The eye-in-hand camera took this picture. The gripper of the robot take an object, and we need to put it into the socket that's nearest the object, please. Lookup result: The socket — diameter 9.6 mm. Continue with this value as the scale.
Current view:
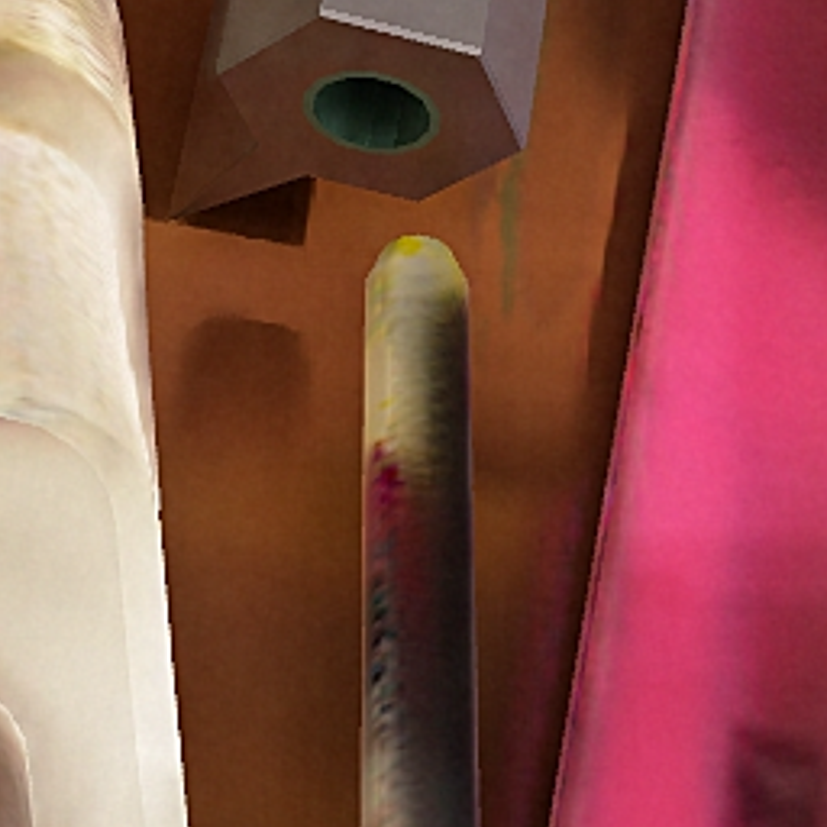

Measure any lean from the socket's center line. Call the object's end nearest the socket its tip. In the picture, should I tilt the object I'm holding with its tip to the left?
No
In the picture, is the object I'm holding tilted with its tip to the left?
Yes
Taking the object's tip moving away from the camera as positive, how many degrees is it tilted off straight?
10°
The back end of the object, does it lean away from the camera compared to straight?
No
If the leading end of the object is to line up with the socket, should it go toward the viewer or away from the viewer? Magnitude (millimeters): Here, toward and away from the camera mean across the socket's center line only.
toward, 8 mm
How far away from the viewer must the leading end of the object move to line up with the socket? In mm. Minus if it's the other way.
-8
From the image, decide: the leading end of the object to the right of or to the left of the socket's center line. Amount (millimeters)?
right, 5 mm
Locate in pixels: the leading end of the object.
(416, 260)
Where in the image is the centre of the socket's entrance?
(371, 113)
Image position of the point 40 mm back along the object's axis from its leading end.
(419, 675)
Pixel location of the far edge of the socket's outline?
(366, 147)
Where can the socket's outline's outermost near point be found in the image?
(376, 78)
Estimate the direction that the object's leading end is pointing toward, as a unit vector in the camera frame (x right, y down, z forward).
[-0.04, -0.80, 0.60]
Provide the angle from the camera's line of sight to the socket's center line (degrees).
55°
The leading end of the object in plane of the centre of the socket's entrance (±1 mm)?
no
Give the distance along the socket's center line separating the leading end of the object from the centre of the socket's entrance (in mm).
8 mm
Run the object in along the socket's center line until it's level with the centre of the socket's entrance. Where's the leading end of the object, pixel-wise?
(429, 178)
